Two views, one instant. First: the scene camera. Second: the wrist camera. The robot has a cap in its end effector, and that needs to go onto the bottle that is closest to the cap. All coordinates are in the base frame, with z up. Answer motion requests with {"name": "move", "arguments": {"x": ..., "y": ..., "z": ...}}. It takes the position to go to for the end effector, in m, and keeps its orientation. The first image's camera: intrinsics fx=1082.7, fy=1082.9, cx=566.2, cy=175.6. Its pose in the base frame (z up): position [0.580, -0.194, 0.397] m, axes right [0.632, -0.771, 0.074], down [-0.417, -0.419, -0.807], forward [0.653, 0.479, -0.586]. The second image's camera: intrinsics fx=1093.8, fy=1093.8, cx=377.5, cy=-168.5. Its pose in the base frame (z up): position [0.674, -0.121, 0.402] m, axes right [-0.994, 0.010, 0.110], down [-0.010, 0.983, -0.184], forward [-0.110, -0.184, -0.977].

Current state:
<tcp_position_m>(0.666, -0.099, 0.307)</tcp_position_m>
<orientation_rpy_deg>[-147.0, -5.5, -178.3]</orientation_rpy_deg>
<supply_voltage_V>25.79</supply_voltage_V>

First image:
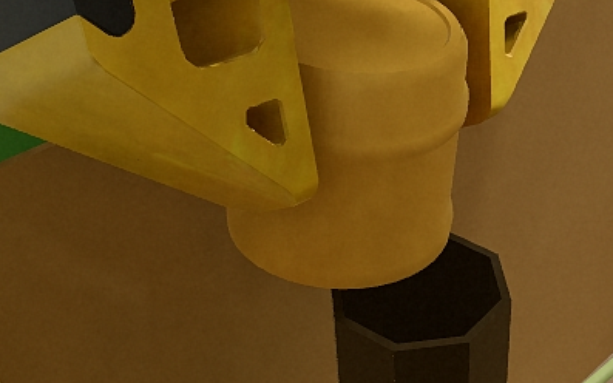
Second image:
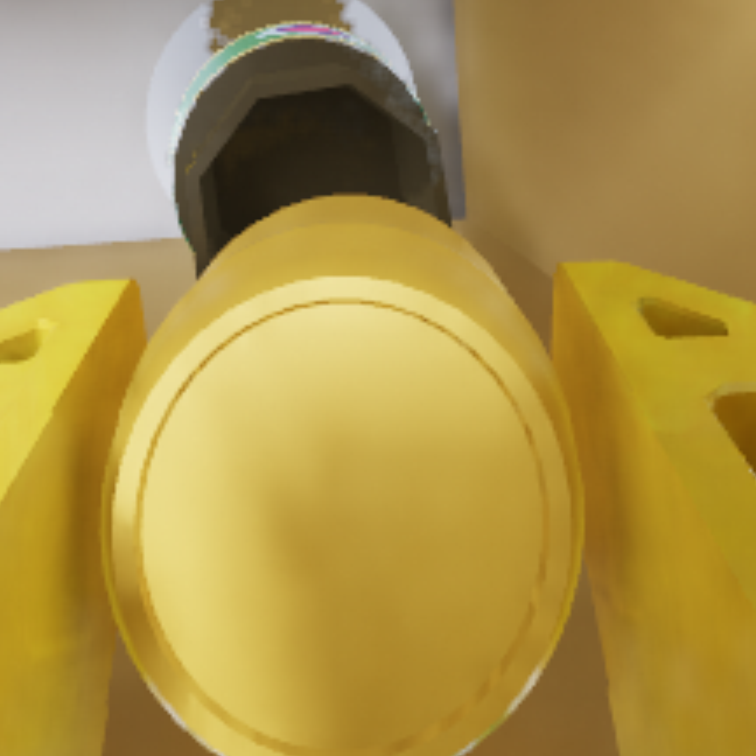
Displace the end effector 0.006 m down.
{"name": "move", "arguments": {"x": 0.666, "y": -0.099, "z": 0.301}}
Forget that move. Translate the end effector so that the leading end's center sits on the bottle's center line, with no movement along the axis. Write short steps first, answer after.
Now at (0.666, -0.099, 0.307)
Move by (0.002, -0.015, 0.000)
x: 0.666 + 0.002 = 0.668
y: -0.099 - 0.015 = -0.114
z: 0.307 + 0.000 = 0.307
Answer: {"name": "move", "arguments": {"x": 0.668, "y": -0.114, "z": 0.307}}
